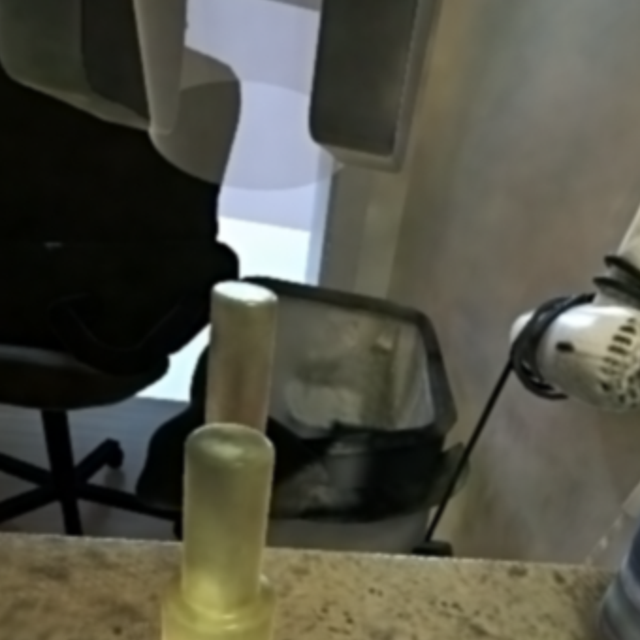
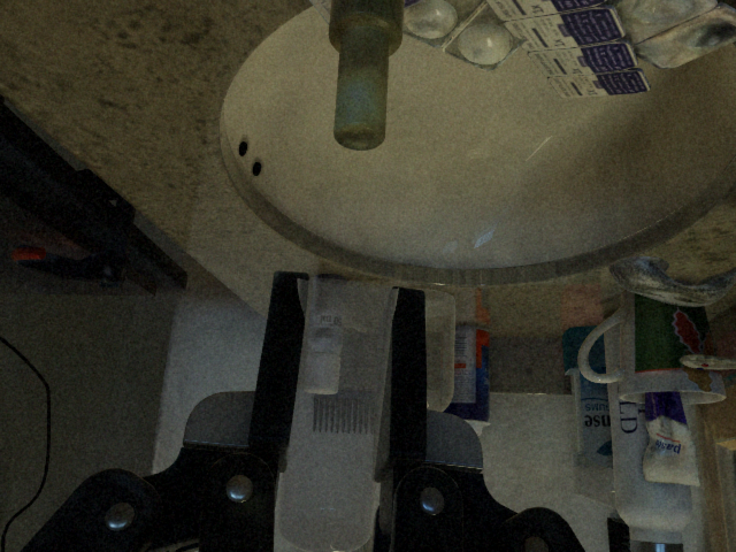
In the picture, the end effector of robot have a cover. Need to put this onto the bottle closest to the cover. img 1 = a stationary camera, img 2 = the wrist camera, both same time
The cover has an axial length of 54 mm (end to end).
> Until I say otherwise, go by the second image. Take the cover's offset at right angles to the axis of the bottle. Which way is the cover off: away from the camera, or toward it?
toward
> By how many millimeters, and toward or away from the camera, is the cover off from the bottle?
3 mm toward the camera.
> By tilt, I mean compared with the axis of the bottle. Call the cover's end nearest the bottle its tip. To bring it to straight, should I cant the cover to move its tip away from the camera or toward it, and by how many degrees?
Tip away from the camera, 21°
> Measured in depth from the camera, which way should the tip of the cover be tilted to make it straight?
Away from the camera
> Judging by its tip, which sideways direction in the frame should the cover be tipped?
Left
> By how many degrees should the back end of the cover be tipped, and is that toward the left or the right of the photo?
2°, toward the right.
